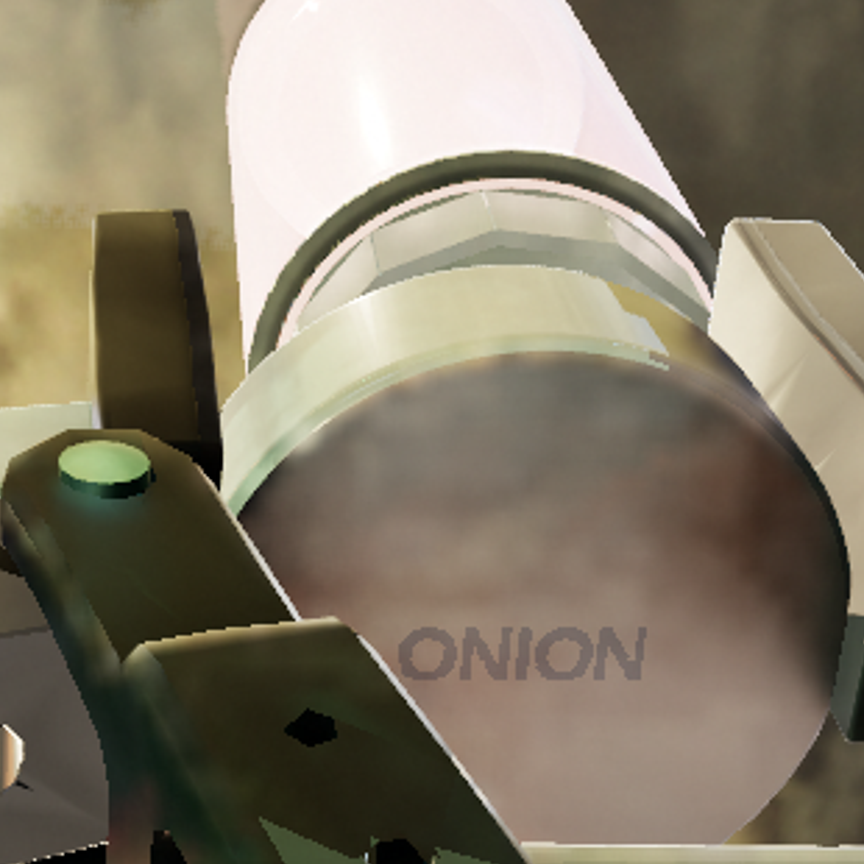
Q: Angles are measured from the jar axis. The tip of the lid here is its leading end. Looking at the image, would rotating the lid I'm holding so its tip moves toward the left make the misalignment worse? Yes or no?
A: Yes
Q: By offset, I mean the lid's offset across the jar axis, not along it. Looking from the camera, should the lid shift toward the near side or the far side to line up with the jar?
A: Far side
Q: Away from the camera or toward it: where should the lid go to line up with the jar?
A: Away from it
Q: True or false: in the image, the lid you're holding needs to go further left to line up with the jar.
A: False
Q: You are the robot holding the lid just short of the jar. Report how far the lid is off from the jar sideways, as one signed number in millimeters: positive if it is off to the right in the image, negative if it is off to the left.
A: -4.6 mm
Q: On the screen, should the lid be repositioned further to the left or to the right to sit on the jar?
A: It should be repositioned further to the right.
